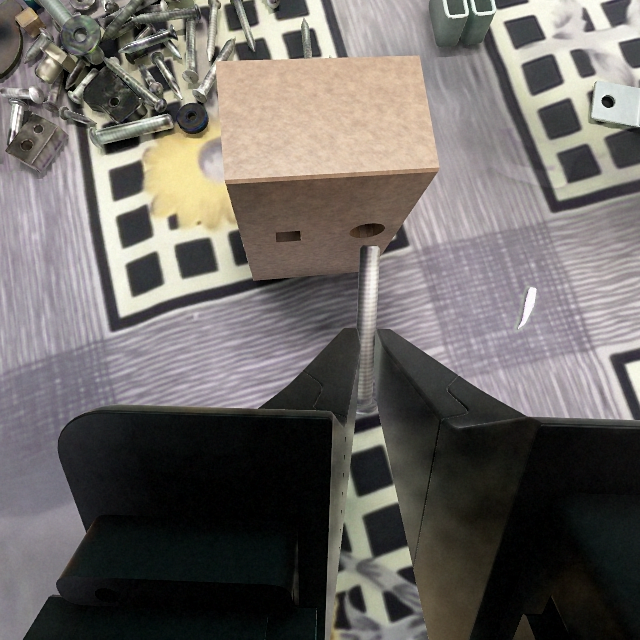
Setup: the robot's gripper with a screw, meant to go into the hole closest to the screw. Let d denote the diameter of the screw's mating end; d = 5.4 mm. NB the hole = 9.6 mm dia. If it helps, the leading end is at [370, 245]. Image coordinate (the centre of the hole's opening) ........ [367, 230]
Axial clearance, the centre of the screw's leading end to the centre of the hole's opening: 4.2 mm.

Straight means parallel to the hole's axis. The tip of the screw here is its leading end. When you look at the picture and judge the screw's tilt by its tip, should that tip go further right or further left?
The tip should go further left.

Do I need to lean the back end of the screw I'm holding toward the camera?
Yes.

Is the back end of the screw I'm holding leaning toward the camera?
No.
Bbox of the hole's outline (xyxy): [349, 223, 385, 237]
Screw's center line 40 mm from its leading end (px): [363, 383]
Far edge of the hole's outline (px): [368, 237]
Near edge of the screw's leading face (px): [369, 246]
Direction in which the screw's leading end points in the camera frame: [0.02, -0.97, -0.24]
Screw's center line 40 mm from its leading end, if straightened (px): [391, 395]
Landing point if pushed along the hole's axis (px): [368, 230]
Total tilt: 25°
